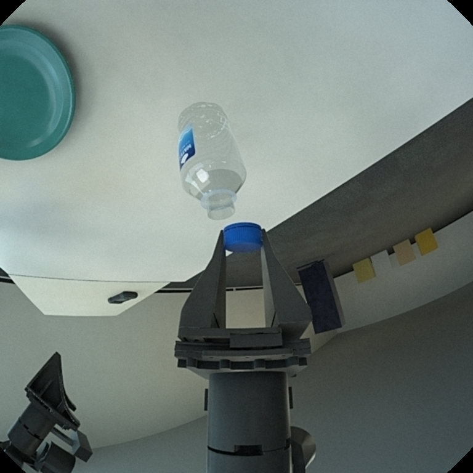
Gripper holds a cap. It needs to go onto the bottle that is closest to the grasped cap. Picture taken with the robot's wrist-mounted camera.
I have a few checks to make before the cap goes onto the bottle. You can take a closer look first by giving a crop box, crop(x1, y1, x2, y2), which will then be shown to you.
crop(170, 200, 280, 310)
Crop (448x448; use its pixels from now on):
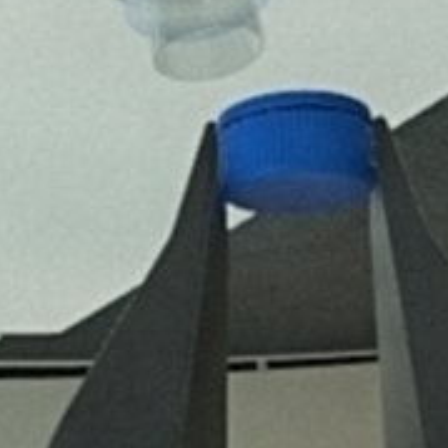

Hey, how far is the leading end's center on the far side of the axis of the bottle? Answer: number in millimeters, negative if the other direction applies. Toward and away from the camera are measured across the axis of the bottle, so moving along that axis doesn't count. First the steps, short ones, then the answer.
Leading end at x=294, y=119, bottle at x=209, y=53
Gap along the axis ≈ 19.9 mm
Pushed straight on, it lands at x=272, y=32
Its miss has a component of 6.4 px to the near side
Scale that way ≈ 2.41 px/mm
Offset = 6.4 / 2.41 = 2.7 mm
Final answer: -2.7

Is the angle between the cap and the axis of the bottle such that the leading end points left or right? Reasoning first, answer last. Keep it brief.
Leading end at x=294, y=119
10 mm back along its center line: x=297, y=169
If it were straight, that would be at x=305, y=167
The difference has a component of 8.7 px left
At about 5.28 px/mm, that's 8.7 / 5.28 = 1.6 mm
Its rear end leans asin(1.6 / 10) = 9° that way, so its leading end points right
Final answer: Right

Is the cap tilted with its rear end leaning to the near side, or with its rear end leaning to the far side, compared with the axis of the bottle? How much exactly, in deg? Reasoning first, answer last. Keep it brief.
Leading end at x=294, y=119
10 mm back along its center line: x=297, y=169
If it were straight, that would be at x=305, y=167
The difference has a component of 0.9 px to the far side
At about 1.87 px/mm, that's 0.9 / 1.87 = 0.5 mm
Its rear end leans asin(0.5 / 10) = 3° that way, so its leading end points to the near side
Final answer: Far side, 3°

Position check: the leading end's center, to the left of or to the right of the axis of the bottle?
Right

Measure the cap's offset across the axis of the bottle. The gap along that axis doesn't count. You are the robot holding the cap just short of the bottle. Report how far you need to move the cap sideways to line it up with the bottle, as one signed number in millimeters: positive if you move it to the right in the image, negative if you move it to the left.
-13.4 mm

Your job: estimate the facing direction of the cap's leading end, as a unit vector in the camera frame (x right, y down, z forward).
[-0.05, -0.94, 0.33]

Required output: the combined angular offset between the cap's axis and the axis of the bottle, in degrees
10°
